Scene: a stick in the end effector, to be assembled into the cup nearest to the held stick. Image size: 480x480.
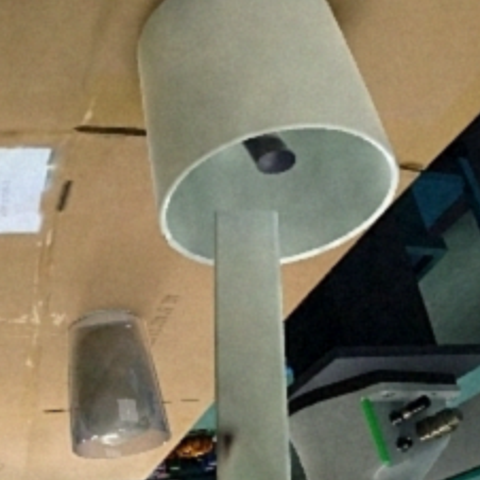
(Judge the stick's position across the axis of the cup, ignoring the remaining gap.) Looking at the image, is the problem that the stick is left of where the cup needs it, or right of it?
It's left of it.
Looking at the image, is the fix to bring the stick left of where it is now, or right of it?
The fix is to bring it right.
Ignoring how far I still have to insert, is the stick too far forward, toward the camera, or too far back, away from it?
It's too far forward.
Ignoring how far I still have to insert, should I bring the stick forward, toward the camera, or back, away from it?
I should bring it back.
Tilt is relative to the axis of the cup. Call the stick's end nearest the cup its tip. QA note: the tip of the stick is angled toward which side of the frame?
Right
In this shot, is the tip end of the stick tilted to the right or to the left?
It's tilted to the right.
